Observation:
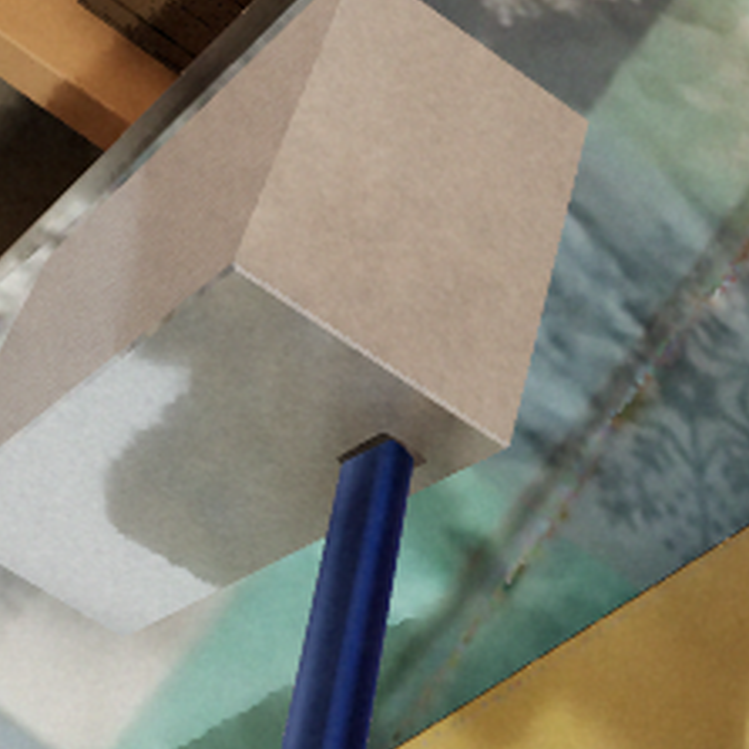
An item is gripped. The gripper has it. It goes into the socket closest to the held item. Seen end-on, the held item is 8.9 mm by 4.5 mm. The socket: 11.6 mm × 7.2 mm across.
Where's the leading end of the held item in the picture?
(378, 461)
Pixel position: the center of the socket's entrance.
(381, 459)
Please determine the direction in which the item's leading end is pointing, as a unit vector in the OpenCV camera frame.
[0.23, -0.58, 0.78]
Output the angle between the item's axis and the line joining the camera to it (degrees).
47°
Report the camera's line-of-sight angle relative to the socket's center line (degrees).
59°
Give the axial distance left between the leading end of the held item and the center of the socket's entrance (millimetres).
3.1 mm
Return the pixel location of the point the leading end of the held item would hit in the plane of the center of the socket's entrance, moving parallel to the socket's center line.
(384, 440)
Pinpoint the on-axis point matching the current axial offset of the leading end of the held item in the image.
(375, 480)
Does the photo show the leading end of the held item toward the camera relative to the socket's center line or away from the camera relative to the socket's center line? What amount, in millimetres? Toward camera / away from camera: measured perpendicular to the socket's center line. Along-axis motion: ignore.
Toward, 4.5 mm
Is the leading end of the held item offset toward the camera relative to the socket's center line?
Yes
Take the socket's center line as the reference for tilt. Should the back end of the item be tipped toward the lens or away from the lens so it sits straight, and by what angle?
Away from the lens, 12°
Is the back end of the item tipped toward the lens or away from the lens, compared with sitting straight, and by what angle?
Toward the lens, 12°
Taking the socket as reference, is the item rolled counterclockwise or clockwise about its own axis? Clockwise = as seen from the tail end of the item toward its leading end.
Clockwise
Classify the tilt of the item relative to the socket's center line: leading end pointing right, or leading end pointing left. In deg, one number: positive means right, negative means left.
-5
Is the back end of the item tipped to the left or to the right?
right
